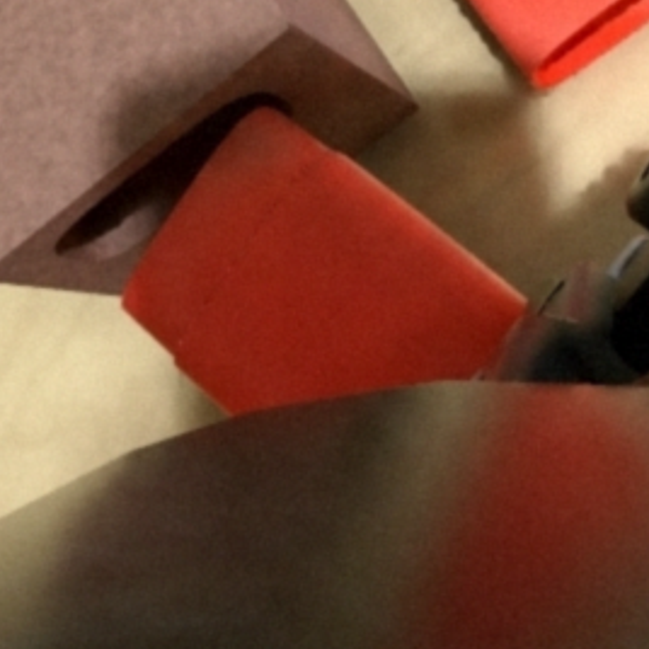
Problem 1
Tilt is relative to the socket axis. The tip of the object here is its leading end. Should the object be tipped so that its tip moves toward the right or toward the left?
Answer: Its tip should move toward the right.
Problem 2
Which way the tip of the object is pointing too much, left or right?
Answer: It points too much to the left.
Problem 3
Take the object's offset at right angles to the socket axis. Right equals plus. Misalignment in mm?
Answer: 2 mm
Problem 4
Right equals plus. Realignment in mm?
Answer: -2 mm
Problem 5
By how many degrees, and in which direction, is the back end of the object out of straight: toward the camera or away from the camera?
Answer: 3.3°, toward the camera
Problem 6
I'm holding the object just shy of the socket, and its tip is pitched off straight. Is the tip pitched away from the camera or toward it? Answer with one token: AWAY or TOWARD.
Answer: AWAY
